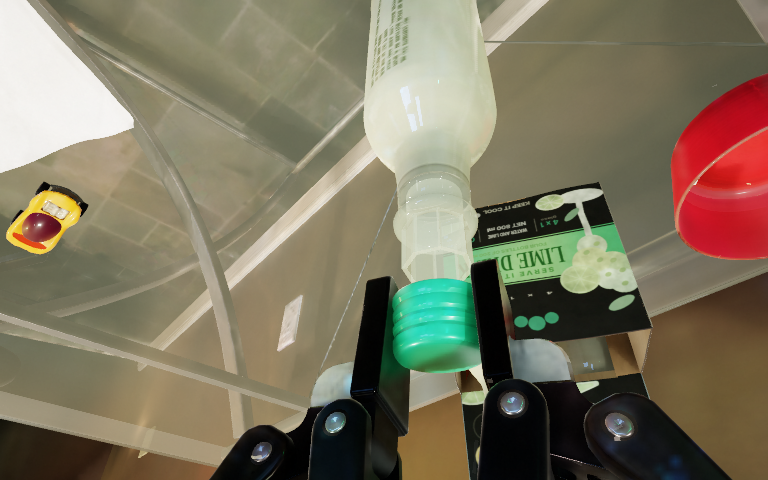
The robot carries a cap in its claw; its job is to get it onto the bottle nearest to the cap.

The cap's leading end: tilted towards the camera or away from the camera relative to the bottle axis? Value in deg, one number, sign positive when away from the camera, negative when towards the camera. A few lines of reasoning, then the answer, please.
Leading end at (438, 298)
10 mm back along its center line: (440, 332)
If it were straight, that would be at (439, 330)
The difference has a component of 2.1 px away from the camera
At about 1.86 px/mm, that's 2.1 / 1.86 = 1.1 mm
Its tail end leans asin(1.1 / 10) = 6° that way, so its leading end points towards the camera
Answer: -6

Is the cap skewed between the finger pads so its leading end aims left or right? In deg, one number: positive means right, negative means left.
0

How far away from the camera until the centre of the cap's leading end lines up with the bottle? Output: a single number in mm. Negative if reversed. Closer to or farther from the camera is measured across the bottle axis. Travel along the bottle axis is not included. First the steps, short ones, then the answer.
Leading end at (438, 298), bottle at (437, 268)
Gap along the axis ≈ 7.0 mm
Pushed straight on, it lands at (436, 277)
Its miss has a component of 9.1 px away from the camera
Scale that way ≈ 2.05 px/mm
Offset = 9.1 / 2.05 = 4.4 mm
Answer: -4.4

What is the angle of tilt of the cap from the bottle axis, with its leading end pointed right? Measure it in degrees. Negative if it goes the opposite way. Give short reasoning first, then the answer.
Leading end at (438, 298)
10 mm back along its center line: (440, 332)
If it were straight, that would be at (439, 330)
The difference has a component of 0.2 px right
At about 3.76 px/mm, that's 0.2 / 3.76 = 0.1 mm
Its tail end leans asin(0.1 / 10) = 1° that way, so its leading end points left
Answer: -1

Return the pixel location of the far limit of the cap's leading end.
(439, 317)

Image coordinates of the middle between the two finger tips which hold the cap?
(439, 291)

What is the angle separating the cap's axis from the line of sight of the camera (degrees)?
64 deg

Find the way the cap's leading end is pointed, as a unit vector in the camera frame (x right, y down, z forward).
[0.00, -0.84, 0.54]
